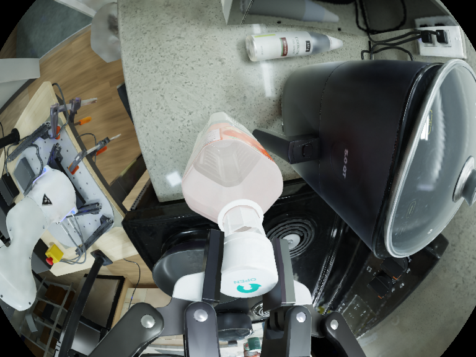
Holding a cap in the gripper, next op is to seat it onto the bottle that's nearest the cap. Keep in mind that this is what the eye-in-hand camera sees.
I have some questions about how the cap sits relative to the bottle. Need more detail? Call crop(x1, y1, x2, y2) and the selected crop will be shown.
crop(190, 190, 290, 290)
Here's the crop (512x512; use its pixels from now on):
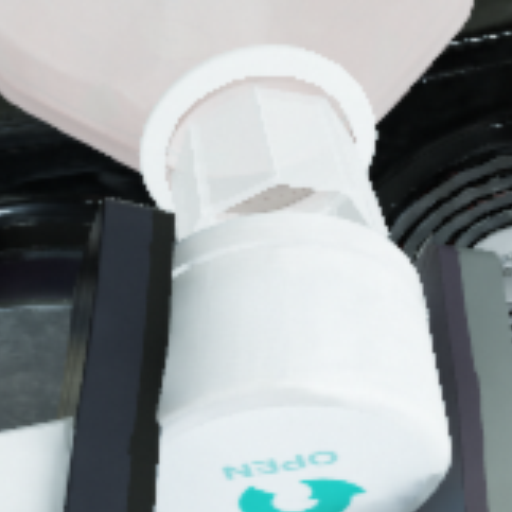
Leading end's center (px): [277, 314]
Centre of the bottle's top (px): [285, 253]
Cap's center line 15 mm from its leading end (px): [290, 429]
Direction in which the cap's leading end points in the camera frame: [-0.05, -0.45, 0.89]
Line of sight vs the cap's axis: 50°
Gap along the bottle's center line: 13 mm
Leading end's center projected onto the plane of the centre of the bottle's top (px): [260, 230]
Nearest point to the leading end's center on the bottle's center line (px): [304, 336]

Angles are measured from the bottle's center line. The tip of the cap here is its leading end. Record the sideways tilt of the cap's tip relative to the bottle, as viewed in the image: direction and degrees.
Right, 4°

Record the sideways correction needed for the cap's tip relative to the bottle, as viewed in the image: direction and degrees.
Left, 4°

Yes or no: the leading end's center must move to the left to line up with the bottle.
No

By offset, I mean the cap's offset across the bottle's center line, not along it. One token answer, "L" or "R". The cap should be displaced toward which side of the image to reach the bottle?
R

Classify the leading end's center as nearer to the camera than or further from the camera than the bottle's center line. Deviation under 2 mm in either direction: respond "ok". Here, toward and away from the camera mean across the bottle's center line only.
Nearer

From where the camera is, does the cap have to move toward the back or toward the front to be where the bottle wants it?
back
